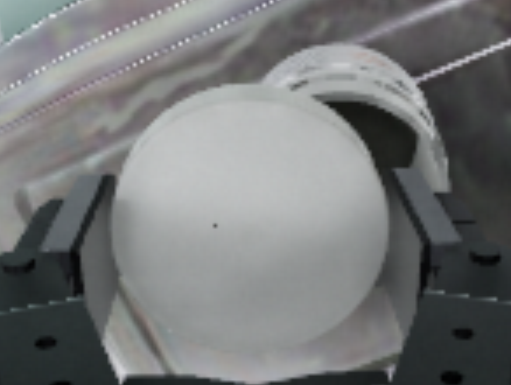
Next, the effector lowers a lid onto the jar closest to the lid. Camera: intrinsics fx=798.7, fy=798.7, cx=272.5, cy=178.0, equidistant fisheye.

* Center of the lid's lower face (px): (249, 212)
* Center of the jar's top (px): (341, 197)
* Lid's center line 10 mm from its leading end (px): (249, 233)
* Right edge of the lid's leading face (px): (380, 218)
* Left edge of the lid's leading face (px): (117, 205)
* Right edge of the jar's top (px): (449, 206)
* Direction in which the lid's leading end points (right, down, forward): [-0.03, -0.36, 0.93]
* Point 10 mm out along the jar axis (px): (342, 216)
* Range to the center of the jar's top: 16.8 cm
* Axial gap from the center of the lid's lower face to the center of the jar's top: 8.9 mm
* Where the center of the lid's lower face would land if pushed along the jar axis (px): (253, 195)
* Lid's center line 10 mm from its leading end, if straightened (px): (244, 233)

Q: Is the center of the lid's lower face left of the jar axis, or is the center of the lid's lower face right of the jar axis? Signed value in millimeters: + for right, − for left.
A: -18.5

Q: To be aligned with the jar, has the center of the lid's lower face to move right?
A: Yes

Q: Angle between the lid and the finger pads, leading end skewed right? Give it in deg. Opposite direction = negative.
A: 0.1

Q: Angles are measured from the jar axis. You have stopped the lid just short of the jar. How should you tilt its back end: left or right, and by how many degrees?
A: Left, 5.4°

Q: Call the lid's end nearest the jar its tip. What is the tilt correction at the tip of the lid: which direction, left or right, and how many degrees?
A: Right, 5.4°
